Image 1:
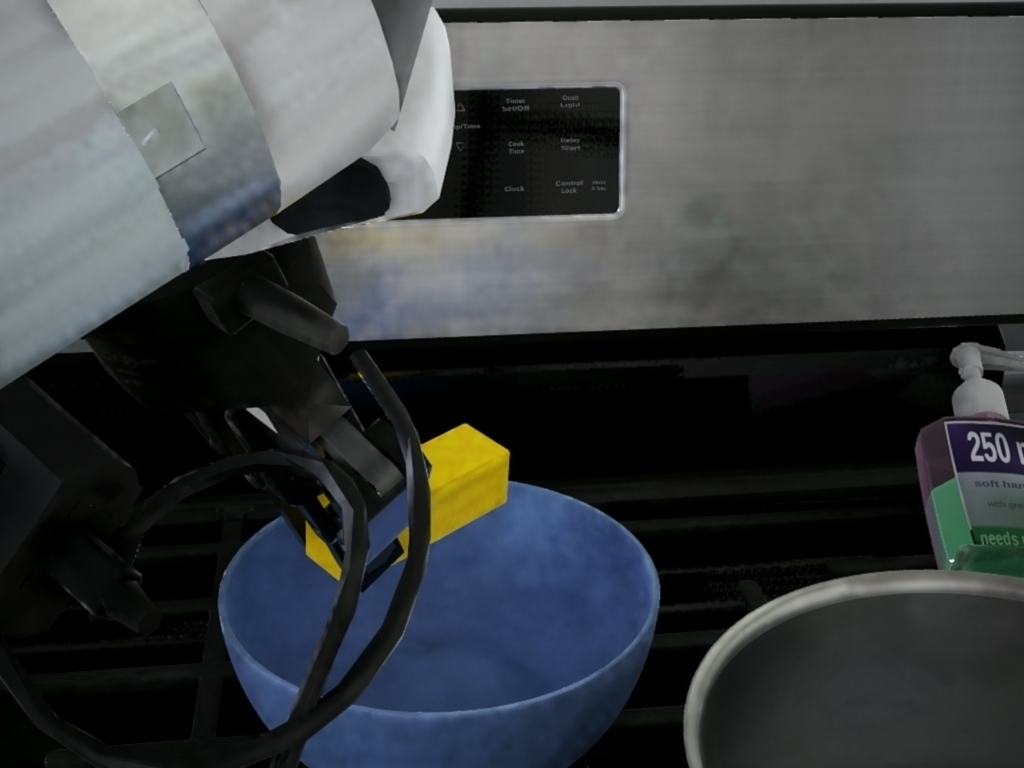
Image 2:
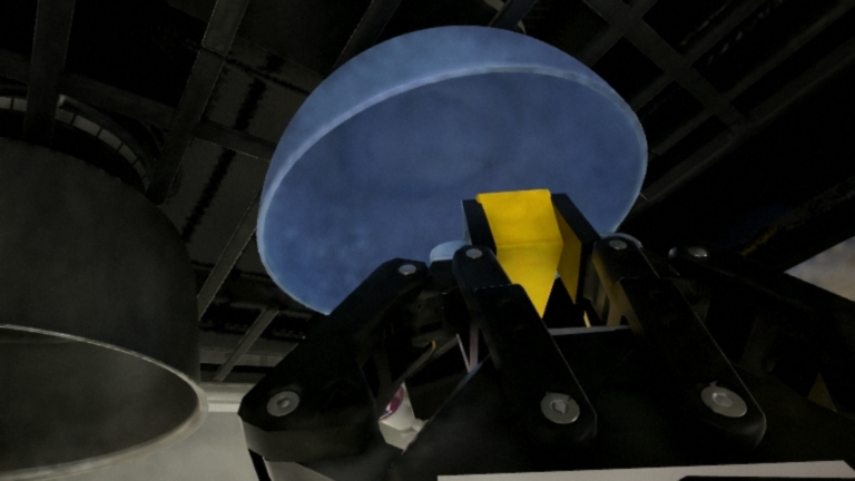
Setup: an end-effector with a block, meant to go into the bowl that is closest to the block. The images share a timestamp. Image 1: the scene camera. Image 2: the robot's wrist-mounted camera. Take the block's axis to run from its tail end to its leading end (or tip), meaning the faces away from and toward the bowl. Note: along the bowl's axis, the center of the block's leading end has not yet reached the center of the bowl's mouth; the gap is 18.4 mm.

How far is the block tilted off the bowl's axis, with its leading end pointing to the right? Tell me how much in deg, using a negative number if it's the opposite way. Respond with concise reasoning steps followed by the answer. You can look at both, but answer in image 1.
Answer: Leading end at (409, 528)
10 mm back along its center line: (410, 507)
If it were straight, that would be at (409, 505)
The difference has a component of 1.0 px to the right
At about 2.6 px/mm, that's 1.0 / 2.6 = 0.4 mm
Its tail end leans asin(0.4 / 10) = 2° that way, so its leading end points to the left
So: -2
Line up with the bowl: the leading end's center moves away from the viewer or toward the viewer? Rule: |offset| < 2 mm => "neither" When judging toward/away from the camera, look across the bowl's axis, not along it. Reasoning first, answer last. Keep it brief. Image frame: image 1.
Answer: Image 1: leading end at (409, 528), bowl at (440, 580)
Image 2: leading end at (501, 258), bowl at (458, 233)
Let g be the gap along the axis, d the offset away from image 1's camera, and s the offset to the right in image 1
s ≈ -11.6 mm
In image 1 it looks 20.3 mm out along the axis: 0.84 g + 0.55 d + 0.01 s = 20.3
In image 2 it looks 14.7 mm across the axis (right is positive): 0.62 d - 0.79 s = 14.7
Solving: g = 18.5 mm, d = 8.9 mm
So: Toward
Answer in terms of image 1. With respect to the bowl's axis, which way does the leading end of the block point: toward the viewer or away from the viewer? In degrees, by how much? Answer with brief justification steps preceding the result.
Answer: Leading end at (409, 528)
10 mm back along its center line: (410, 507)
If it were straight, that would be at (409, 505)
The difference has a component of 1.7 px toward the viewer
At about 1.31 px/mm, that's 1.7 / 1.31 = 1.3 mm
Its tail end leans asin(1.3 / 10) = 7° that way, so its leading end points away from the viewer
So: Away, 7 degrees
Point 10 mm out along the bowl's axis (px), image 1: (440, 558)
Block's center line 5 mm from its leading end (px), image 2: (503, 267)
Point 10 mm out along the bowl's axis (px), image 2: (463, 251)
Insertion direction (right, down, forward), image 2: [-0.19, -0.79, 0.58]
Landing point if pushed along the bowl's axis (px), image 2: (489, 224)
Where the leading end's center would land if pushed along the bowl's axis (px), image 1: (410, 568)
